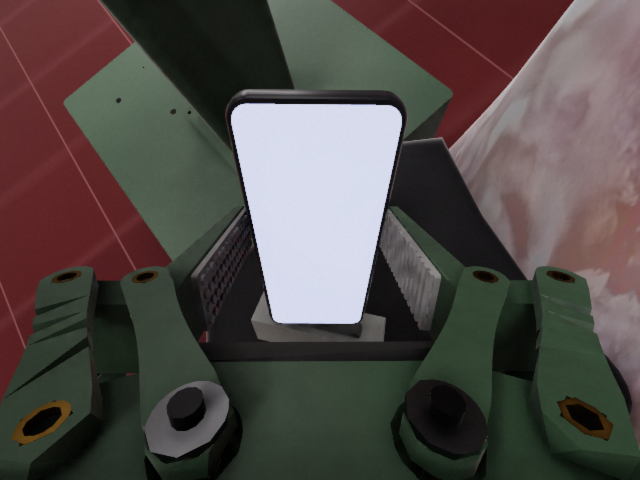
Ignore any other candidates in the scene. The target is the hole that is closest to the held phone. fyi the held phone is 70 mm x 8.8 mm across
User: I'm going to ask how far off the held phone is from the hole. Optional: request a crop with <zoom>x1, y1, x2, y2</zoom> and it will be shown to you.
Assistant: <zoom>120, 70, 480, 430</zoom>
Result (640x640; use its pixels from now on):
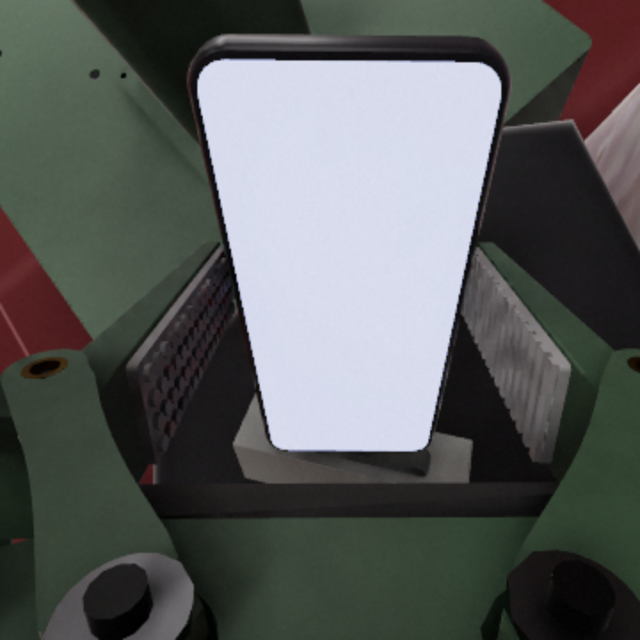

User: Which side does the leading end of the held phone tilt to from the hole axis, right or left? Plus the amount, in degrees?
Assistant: left, 0.3°

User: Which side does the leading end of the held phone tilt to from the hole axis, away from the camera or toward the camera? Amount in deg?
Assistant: toward, 3.0°

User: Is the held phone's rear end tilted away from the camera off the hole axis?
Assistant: yes

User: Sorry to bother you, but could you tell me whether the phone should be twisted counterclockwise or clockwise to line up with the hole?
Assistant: Clockwise

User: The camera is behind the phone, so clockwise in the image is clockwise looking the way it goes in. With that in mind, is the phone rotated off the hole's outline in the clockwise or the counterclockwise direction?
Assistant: It's rotated off in the counterclockwise direction.

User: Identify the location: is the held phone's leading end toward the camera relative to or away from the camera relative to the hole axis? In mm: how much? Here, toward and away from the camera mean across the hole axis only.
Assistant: toward, 4.1 mm

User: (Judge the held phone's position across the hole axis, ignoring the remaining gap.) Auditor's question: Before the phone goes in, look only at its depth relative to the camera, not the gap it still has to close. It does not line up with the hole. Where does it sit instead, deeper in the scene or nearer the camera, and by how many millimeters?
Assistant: Nearer the camera, 4.1 mm

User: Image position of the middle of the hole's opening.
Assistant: (348, 445)

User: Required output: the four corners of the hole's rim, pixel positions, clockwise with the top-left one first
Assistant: (275, 414), (432, 450), (427, 478), (265, 440)

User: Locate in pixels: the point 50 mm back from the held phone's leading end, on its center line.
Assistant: (349, 374)

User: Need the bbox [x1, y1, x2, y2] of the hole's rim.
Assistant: [265, 414, 432, 478]

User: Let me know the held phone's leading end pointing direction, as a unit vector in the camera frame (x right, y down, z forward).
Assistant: [-0.01, 0.72, 0.70]

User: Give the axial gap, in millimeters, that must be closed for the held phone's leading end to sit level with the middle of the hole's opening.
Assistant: 8.3 mm

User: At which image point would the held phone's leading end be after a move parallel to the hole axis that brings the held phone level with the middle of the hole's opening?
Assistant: (349, 453)

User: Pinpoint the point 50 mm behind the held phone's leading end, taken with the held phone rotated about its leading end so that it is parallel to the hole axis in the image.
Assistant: (349, 380)

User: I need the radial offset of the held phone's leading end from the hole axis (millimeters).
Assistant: 4.1 mm
